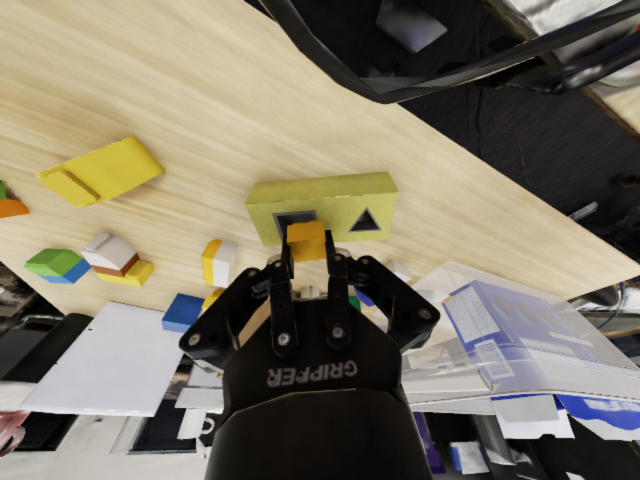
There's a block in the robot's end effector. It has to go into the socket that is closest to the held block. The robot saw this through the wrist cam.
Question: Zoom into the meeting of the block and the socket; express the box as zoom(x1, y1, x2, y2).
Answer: zoom(250, 180, 360, 290)
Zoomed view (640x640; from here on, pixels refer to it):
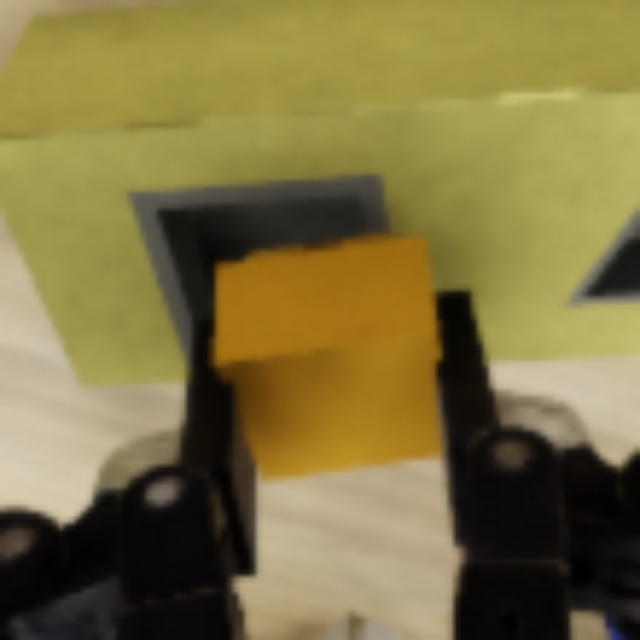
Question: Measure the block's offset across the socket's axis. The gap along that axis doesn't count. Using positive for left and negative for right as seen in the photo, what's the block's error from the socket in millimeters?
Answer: -10.0 mm
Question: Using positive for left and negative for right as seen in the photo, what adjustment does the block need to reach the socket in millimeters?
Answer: +10.0 mm
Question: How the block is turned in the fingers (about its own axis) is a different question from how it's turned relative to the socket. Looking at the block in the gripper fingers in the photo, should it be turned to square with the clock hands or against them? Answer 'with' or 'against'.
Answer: with
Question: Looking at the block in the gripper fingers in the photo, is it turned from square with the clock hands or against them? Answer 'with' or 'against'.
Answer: against
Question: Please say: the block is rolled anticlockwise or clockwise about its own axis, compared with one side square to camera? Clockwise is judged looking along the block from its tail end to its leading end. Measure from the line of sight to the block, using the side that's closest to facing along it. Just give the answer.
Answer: anticlockwise
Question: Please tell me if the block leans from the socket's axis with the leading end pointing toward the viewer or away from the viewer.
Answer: toward
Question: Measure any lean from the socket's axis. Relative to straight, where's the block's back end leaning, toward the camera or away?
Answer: It's leaning away from the camera.
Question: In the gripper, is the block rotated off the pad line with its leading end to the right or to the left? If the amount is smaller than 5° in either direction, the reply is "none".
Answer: none
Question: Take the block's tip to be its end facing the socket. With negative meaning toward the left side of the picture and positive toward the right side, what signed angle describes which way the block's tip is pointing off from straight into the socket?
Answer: -7°
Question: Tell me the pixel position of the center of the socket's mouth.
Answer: (276, 280)
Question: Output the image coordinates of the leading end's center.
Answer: (336, 295)
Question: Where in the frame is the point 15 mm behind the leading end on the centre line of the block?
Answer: (340, 367)
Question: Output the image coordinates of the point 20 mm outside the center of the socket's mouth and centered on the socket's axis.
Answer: (263, 366)
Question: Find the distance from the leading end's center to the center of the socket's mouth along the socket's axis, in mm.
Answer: 2.9
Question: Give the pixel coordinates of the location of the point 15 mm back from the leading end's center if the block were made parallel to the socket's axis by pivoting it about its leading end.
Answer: (330, 360)
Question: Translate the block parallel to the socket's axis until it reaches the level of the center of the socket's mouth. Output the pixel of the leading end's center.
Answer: (337, 284)
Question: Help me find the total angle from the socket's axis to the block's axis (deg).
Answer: 9
